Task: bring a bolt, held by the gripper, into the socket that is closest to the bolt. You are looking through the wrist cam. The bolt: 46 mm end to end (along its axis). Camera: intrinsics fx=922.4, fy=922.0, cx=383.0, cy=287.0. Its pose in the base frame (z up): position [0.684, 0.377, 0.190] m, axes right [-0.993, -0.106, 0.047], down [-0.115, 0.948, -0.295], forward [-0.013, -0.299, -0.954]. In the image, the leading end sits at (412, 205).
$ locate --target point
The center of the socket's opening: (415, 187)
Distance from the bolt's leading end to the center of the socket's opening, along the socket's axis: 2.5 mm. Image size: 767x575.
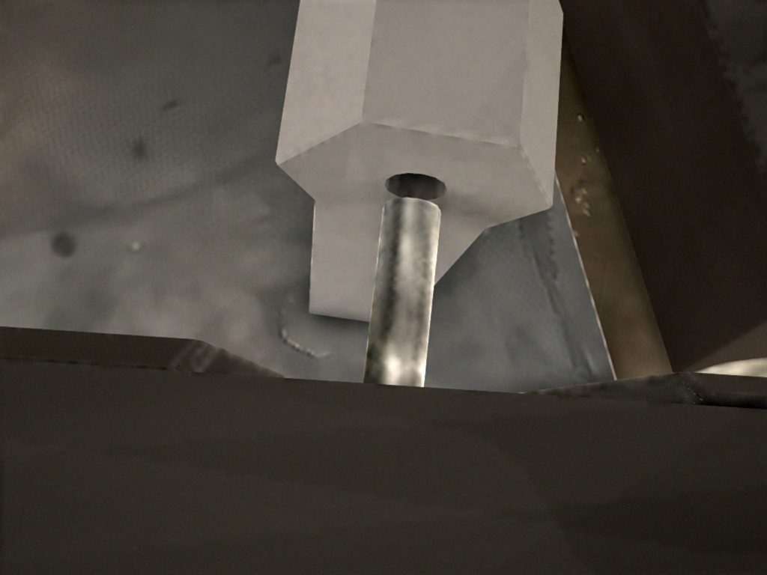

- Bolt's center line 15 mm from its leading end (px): (401, 312)
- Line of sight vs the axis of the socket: 66.2 degrees
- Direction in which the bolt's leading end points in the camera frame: [0.11, -0.96, 0.25]
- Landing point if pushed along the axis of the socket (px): (414, 189)

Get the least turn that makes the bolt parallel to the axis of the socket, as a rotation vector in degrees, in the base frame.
[3, 0, 0]

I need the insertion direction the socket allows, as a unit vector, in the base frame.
[0.00, -1.00, 0.00]

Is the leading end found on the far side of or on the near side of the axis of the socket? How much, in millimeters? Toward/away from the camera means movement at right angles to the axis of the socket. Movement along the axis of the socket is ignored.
0.8 mm to the far side

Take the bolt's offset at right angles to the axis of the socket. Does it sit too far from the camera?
Yes.

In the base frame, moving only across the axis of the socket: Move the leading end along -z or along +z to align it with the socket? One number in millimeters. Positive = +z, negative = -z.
0.8

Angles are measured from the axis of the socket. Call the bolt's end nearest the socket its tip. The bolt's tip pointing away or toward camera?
toward

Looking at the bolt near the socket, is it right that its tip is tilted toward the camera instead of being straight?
Yes
